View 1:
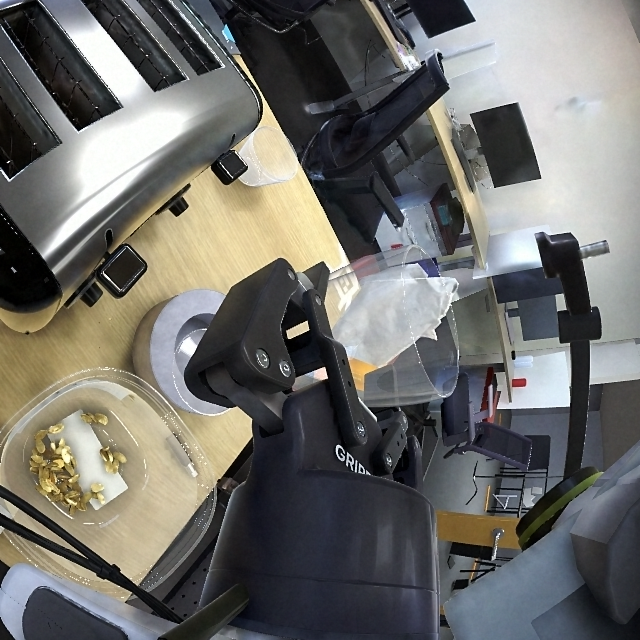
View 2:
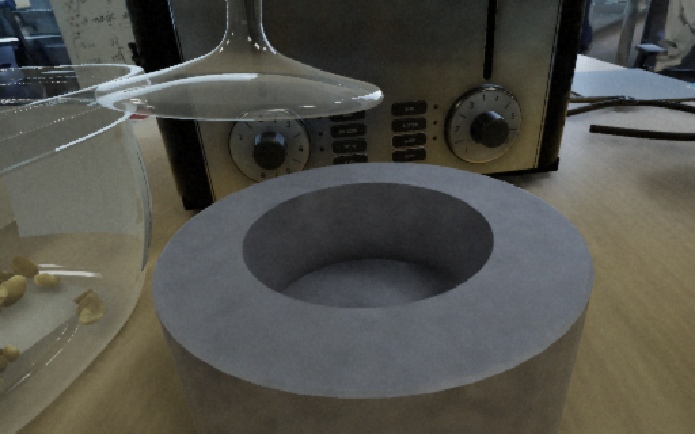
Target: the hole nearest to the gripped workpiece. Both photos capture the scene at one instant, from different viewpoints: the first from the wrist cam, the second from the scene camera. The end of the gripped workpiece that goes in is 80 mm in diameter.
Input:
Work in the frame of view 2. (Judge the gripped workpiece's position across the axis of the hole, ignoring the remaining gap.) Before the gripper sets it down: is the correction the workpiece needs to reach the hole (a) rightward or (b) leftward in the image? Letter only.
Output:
a
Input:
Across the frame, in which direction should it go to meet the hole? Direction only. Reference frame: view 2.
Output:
right
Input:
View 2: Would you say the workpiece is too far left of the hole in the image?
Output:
Yes
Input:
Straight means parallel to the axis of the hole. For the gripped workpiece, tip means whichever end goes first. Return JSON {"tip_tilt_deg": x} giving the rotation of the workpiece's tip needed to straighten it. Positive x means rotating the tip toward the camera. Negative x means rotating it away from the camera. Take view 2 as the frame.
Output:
{"tip_tilt_deg": -3}
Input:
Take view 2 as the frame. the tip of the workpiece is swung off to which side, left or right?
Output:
left
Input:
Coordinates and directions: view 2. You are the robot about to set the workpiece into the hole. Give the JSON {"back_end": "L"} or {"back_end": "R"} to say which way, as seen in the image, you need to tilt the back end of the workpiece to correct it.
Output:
{"back_end": "L"}
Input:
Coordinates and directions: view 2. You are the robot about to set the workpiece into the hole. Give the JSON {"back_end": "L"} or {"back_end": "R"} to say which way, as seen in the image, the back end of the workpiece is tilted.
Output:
{"back_end": "R"}
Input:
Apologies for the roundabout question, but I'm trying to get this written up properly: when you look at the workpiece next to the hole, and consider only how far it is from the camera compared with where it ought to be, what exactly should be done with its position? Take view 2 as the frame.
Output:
Move it closer to the camera
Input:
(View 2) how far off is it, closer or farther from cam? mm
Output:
farther, 7.5 mm
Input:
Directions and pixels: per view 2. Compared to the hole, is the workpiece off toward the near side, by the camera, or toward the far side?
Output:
Toward the far side, 7.5 mm.
